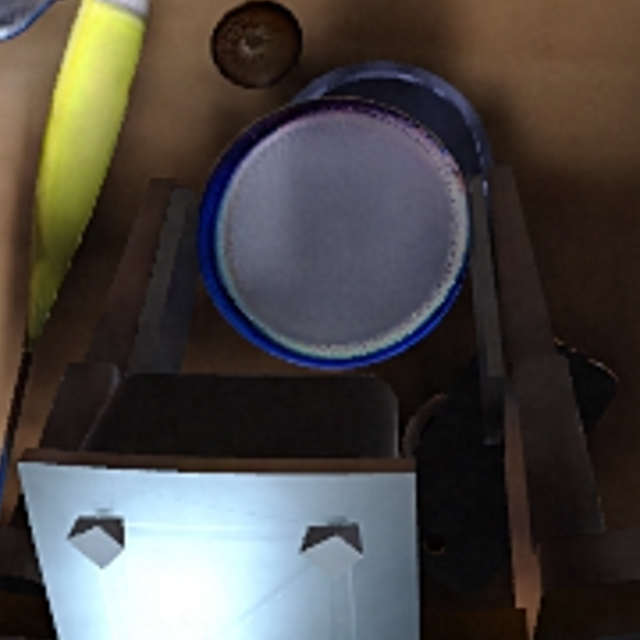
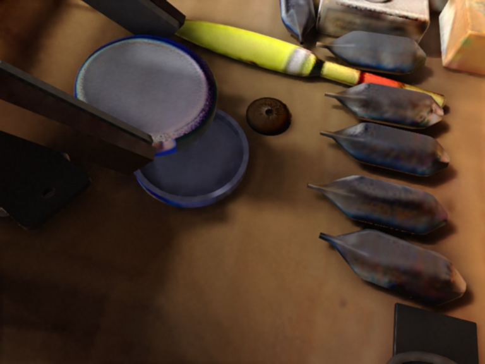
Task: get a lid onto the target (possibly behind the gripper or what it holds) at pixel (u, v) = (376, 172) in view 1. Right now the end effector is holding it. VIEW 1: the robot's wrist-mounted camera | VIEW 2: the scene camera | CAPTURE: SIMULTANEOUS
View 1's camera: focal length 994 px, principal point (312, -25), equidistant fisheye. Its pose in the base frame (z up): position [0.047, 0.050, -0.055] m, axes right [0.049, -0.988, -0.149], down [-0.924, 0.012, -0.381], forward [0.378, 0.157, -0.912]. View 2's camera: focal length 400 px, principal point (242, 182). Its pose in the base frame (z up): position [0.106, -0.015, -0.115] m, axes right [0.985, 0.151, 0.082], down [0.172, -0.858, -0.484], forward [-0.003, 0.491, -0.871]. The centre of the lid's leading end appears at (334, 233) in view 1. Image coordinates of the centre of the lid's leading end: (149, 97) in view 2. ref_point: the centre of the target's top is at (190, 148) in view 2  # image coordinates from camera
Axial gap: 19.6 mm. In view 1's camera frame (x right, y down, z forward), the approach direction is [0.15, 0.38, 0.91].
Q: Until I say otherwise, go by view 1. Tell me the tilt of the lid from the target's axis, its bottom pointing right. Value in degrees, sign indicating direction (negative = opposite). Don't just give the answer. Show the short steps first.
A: Bottom at (334, 233)
10 mm back along its center line: (328, 220)
If it were straight, that would be at (326, 225)
The difference has a component of 2.3 px right
At about 6.23 px/mm, that's 2.3 / 6.23 = 0.4 mm
Its top leans asin(0.4 / 10) = 2° that way, so its bottom points left
So: -2
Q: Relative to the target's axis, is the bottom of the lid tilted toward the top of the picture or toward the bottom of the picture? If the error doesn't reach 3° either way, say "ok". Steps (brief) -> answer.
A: Bottom at (334, 233)
10 mm back along its center line: (328, 220)
If it were straight, that would be at (326, 225)
The difference has a component of 5.0 px toward the top of the picture
At about 6.15 px/mm, that's 5.0 / 6.15 = 0.8 mm
Its top leans asin(0.8 / 10) = 5° that way, so its bottom points toward the bottom of the picture
So: down
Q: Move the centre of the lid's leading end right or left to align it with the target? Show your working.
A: Bottom at (334, 233), target at (376, 172)
Gap along the axis ≈ 19.6 mm
Pushed straight on, it lands at (348, 247)
Its miss has a component of 29.0 px left
Scale that way ≈ 5.26 px/mm
Offset = 29.0 / 5.26 = 5.5 mm
So: right
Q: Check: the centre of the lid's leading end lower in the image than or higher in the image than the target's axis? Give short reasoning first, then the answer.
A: Bottom at (334, 233), target at (376, 172)
Gap along the axis ≈ 19.6 mm
Pushed straight on, it lands at (348, 247)
Its miss has a component of 74.5 px toward the bottom of the picture
Scale that way ≈ 5.18 px/mm
Offset = 74.5 / 5.18 = 14.4 mm
So: lower
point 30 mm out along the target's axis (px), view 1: (359, 136)
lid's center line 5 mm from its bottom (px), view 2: (148, 88)
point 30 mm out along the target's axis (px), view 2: (187, 95)
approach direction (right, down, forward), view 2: [-0.08, 0.48, 0.87]
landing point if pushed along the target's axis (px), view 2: (155, 132)
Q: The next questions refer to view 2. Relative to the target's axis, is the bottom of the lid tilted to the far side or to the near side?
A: far side
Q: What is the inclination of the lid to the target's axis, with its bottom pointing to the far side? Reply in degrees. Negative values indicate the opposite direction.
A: 3
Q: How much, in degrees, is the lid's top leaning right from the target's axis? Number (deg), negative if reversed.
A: 4
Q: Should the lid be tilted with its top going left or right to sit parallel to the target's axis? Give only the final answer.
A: left
